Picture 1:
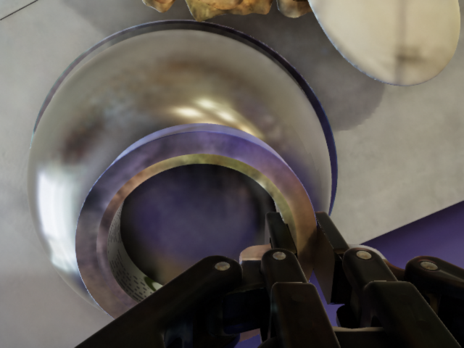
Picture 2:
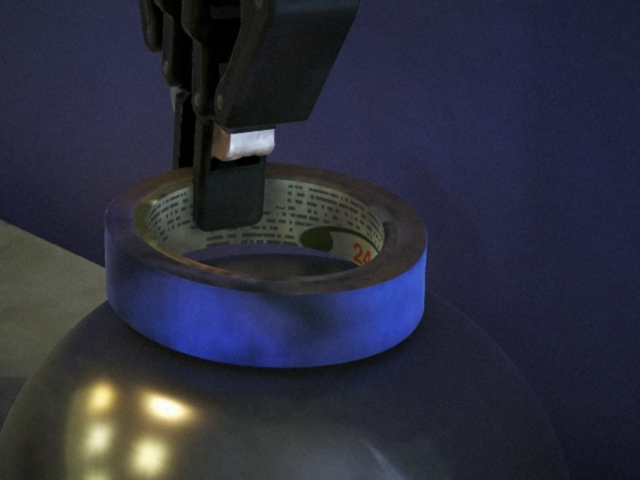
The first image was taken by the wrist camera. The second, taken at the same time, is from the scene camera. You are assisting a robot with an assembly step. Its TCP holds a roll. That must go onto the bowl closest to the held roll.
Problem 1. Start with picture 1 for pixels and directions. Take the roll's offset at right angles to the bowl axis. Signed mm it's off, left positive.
-12.1 mm

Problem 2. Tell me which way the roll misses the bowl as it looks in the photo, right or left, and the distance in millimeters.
Right, 12.1 millimeters

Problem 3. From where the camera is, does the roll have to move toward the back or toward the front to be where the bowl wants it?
back
